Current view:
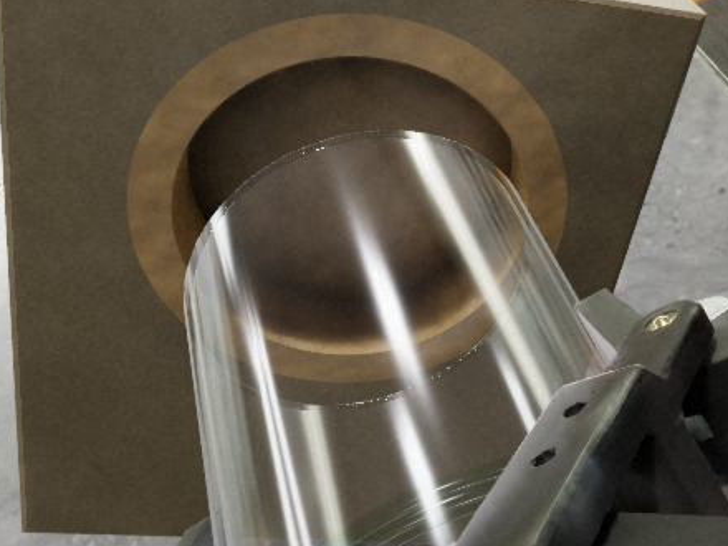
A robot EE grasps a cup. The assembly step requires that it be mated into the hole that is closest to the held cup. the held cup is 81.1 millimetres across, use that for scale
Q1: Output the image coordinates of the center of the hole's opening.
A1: (354,219)
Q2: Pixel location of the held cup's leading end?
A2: (366,279)
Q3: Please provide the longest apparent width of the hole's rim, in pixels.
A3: 356 px
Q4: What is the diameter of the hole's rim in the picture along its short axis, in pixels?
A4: 296 px
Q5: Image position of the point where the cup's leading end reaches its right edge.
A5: (528,252)
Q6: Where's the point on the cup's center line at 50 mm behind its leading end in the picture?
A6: (423,445)
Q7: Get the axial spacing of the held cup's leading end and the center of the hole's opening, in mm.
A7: 9 mm
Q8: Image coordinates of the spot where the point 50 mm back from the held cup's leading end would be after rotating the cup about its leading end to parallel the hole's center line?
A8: (370,444)
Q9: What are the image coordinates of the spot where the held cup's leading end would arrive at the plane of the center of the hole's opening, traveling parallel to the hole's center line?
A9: (365,256)
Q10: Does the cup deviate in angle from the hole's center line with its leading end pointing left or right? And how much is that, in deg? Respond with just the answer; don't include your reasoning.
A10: left, 11°
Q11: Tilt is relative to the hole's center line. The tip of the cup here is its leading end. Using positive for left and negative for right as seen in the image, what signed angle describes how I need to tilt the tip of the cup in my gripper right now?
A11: -11°
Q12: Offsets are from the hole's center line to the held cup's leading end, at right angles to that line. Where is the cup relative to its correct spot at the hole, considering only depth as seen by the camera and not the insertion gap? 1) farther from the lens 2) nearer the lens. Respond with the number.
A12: 1
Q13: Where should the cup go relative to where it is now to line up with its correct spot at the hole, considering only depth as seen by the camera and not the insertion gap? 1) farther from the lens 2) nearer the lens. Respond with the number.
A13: 2
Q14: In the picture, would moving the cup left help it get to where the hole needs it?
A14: Yes
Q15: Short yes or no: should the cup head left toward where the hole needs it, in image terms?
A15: Yes
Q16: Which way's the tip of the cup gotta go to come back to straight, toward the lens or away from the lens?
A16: Away
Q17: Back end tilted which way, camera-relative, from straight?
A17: Away from the camera.
